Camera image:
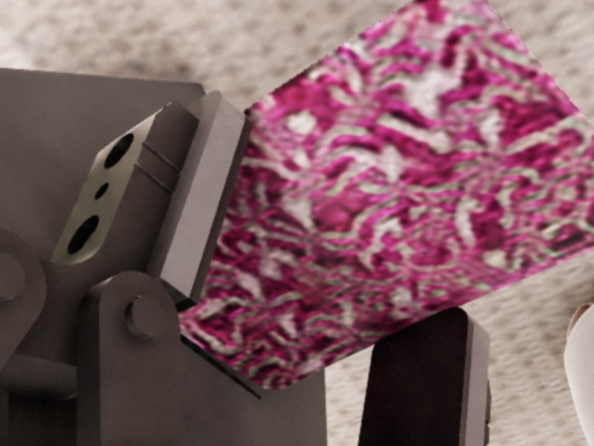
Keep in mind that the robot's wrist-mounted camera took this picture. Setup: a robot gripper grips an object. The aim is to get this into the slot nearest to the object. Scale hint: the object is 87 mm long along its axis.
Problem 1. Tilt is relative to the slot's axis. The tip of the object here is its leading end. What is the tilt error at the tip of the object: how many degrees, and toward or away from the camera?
7.8° away from the camera
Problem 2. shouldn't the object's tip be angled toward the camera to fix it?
yes
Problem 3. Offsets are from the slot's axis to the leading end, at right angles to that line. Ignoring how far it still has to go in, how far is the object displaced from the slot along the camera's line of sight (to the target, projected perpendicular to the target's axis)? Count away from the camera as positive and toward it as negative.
-3 mm
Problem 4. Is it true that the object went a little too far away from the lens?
No
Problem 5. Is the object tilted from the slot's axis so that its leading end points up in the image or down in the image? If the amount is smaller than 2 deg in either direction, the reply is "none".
none
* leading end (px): (172, 325)
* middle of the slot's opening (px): (169, 328)
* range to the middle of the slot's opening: 18.6 cm
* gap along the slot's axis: 3 mm
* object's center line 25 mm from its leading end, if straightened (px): (270, 269)
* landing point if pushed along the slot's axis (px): (161, 332)
